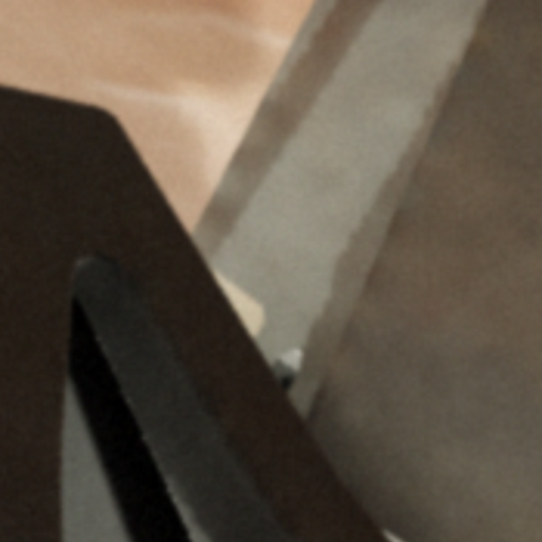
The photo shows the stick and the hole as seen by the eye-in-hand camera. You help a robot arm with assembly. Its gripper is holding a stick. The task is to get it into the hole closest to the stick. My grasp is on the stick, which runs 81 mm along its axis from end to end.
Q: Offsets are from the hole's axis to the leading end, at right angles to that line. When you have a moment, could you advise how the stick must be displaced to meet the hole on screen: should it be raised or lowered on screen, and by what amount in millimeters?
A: Lowered, 2.1 mm

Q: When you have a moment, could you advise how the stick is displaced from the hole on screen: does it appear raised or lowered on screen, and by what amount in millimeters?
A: Raised, 2.1 mm

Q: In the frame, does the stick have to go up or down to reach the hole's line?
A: It has to go down in the frame.

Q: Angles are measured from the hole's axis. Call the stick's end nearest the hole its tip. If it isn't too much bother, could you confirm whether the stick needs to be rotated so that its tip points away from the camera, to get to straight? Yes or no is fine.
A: No

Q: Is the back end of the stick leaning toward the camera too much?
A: Yes
